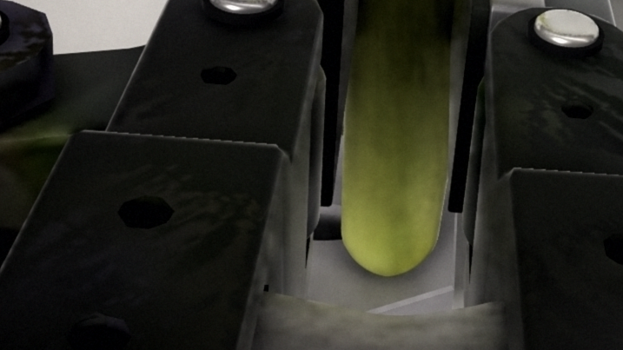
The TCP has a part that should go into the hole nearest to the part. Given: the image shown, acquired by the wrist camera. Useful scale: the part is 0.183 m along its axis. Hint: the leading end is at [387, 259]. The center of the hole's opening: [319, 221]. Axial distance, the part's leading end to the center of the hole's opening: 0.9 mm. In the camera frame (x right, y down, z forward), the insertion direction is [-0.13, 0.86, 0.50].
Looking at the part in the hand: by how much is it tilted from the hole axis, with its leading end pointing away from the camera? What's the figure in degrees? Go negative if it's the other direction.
0.8

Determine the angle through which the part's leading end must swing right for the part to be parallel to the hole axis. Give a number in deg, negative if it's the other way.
-0.4

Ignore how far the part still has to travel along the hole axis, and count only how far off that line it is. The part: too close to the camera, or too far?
Too close

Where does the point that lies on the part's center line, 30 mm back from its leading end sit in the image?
[402, 73]

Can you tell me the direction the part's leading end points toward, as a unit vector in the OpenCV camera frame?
[-0.12, 0.85, 0.51]

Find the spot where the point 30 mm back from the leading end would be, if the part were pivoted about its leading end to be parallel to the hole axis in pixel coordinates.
[404, 71]

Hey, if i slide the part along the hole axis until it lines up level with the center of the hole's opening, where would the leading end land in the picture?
[387, 264]
